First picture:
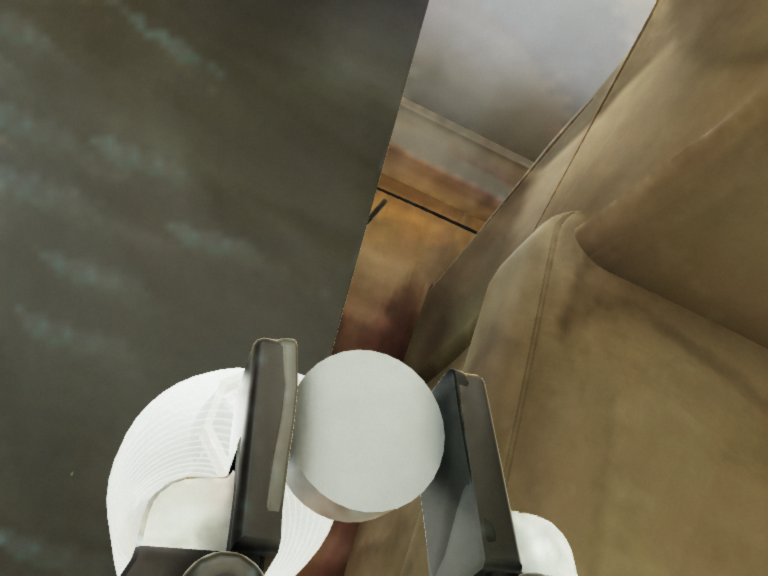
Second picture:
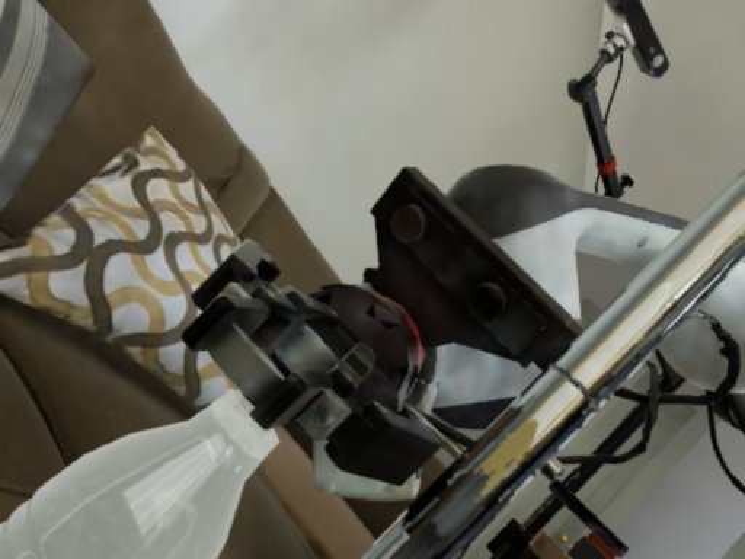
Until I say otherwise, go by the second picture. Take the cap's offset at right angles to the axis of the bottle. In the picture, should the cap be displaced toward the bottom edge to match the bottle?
Yes

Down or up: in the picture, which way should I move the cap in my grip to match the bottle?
down

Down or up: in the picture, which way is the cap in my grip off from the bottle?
up

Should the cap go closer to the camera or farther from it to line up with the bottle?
Closer
